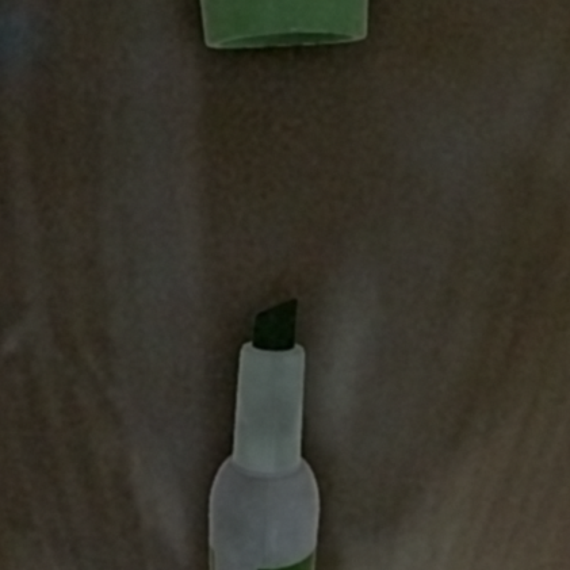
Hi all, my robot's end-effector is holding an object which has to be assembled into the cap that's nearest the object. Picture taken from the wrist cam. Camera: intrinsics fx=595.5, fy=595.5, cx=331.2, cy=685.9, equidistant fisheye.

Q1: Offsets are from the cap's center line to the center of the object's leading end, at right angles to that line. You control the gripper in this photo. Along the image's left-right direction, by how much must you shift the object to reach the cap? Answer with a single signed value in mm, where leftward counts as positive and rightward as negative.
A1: -2 mm

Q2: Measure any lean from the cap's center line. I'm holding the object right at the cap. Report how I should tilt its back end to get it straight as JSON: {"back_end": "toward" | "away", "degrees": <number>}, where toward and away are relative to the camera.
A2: {"back_end": "away", "degrees": 7.7}

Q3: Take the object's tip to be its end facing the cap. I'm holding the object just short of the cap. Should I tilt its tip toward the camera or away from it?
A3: Toward the camera.

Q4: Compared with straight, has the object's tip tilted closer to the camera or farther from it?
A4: Farther from the camera.

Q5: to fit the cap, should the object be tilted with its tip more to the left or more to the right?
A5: left
